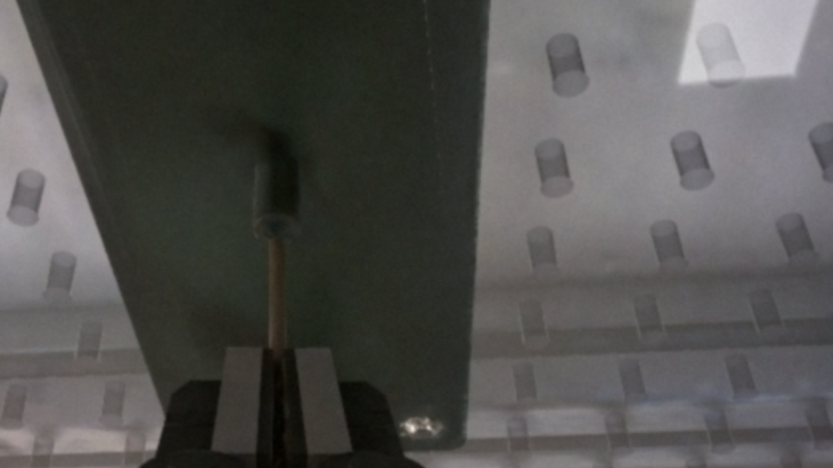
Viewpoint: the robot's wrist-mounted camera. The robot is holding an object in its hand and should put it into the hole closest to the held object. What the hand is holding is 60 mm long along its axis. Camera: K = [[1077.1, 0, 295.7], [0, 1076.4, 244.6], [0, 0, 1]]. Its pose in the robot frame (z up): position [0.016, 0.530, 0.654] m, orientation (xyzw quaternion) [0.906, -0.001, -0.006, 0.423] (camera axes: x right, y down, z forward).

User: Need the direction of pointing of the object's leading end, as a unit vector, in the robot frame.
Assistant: [-0.03, -0.22, -0.97]

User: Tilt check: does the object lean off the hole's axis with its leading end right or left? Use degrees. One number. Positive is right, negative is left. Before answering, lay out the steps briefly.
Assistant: Leading end at [277, 242]
30 mm back along its center line: [277, 369]
If it were straight, that would be at [272, 398]
The difference has a component of 4.4 px right
At about 6.94 px/mm, that's 4.4 / 6.94 = 0.6 mm
Its rear end leans asin(0.6 / 30) = 1° that way, so its leading end points left
Final answer: -1

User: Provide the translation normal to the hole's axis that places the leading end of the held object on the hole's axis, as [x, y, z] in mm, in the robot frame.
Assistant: [-0.1, -0.1, 0.0]

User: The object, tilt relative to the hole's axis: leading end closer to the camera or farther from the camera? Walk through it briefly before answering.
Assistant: Leading end at [277, 242]
30 mm back along its center line: [277, 369]
If it were straight, that would be at [272, 398]
The difference has a component of 25.4 px closer to the camera
At about 3.76 px/mm, that's 25.4 / 3.76 = 6.8 mm
Its rear end leans asin(6.8 / 30) = 13° that way, so its leading end points farther from the camera
Final answer: farther
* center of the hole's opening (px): [276, 230]
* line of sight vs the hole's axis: 49°
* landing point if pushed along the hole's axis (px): [277, 230]
